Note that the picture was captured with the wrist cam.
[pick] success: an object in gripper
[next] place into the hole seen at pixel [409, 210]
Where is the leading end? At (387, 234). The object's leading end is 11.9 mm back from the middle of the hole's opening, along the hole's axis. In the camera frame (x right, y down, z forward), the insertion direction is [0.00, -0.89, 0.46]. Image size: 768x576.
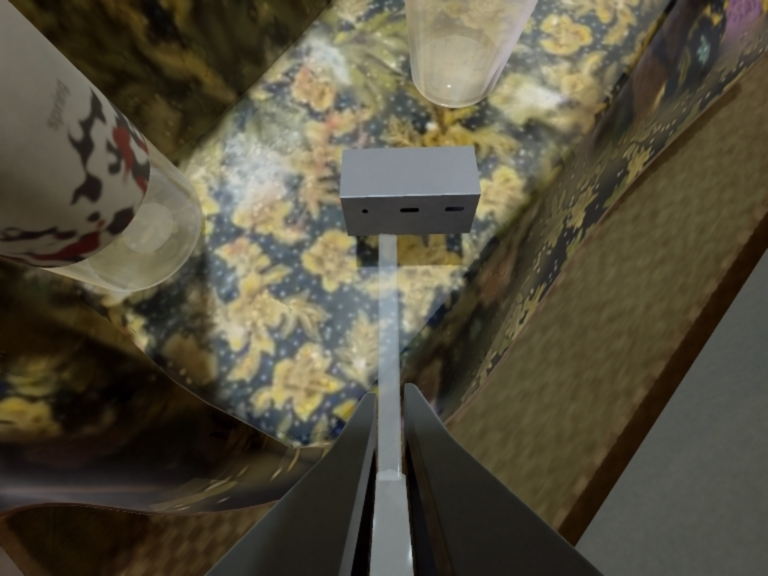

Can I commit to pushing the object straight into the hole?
No. Roll the object 11° anticlockwise, as seen from its rear end. Move the object 9.0 mm to the right. Then guide it straight in.

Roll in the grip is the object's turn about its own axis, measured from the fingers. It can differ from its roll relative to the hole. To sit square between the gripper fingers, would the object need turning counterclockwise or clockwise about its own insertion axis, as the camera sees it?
Counterclockwise

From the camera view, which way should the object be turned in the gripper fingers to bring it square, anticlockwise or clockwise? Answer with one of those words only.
anticlockwise

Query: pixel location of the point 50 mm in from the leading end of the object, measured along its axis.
(389, 360)

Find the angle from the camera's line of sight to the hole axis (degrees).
51°

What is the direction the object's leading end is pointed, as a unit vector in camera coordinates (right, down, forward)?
[-0.01, -0.89, 0.45]

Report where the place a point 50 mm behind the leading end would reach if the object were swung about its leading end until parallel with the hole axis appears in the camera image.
(388, 360)

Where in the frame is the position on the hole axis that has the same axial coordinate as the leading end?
(410, 234)

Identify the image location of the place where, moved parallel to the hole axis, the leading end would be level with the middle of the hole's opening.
(387, 210)
